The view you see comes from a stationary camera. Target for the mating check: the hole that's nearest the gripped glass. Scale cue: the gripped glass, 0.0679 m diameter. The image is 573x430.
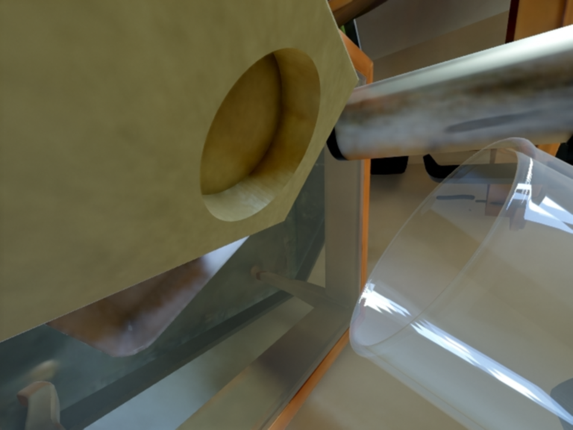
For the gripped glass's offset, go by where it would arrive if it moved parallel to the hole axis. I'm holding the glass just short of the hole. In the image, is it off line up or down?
down
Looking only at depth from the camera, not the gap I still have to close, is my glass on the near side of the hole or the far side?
It's on the near side.
